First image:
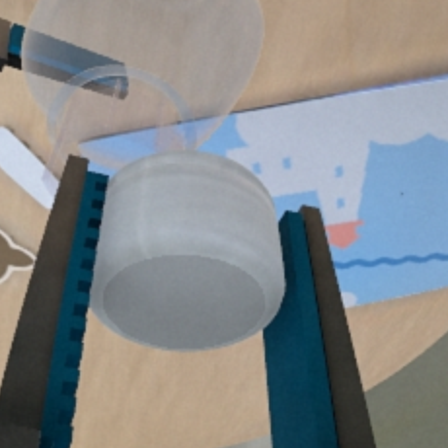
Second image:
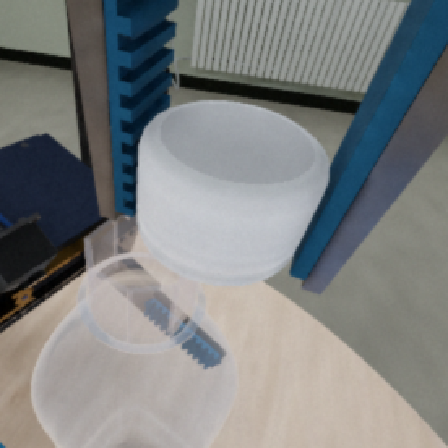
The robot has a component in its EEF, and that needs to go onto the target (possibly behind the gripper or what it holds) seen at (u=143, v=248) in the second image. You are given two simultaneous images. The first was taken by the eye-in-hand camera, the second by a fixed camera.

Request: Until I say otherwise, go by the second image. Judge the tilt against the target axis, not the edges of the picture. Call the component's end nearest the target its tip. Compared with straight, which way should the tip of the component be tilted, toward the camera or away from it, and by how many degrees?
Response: Toward the camera, 3°
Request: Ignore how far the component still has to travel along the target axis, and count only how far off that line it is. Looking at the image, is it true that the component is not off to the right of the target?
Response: No
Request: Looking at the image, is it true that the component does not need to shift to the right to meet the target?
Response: Yes
